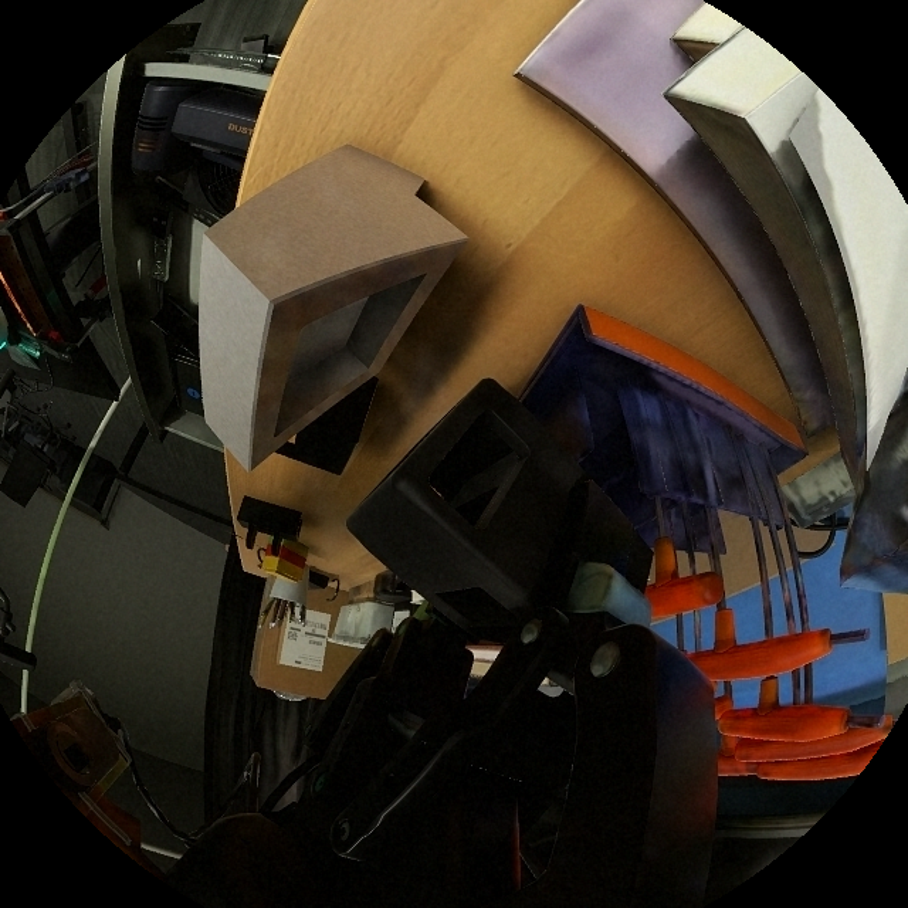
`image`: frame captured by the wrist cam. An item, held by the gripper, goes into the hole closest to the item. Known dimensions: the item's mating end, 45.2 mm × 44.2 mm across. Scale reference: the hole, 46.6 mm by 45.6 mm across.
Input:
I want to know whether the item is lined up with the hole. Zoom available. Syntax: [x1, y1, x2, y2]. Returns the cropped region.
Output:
[70, 190, 610, 730]
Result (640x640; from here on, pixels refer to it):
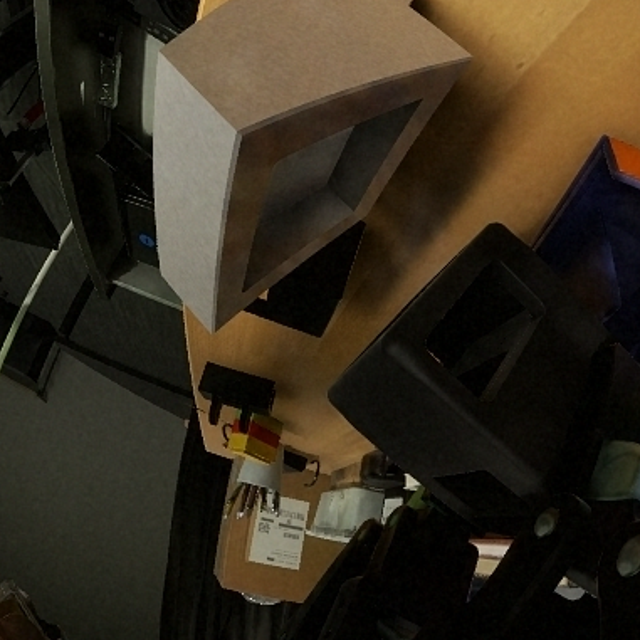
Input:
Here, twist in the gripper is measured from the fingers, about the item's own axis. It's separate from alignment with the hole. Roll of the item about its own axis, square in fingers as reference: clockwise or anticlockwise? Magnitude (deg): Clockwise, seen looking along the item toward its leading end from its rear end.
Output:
Anticlockwise, 1°
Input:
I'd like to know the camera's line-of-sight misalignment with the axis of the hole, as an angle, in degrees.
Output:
72°
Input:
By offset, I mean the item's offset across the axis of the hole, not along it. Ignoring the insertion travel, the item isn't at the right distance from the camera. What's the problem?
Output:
It's too far from the camera.
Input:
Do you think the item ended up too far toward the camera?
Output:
No
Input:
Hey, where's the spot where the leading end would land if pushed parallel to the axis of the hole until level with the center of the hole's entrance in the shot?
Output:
(309, 217)
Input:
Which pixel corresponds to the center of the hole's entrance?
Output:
(326, 194)
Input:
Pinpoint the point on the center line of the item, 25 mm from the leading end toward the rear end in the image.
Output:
(478, 381)
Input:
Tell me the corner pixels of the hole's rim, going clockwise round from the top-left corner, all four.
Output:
(274, 162), (424, 97), (354, 212), (241, 294)
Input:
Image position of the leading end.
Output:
(403, 310)
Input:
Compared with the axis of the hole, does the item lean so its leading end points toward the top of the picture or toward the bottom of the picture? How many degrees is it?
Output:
0°
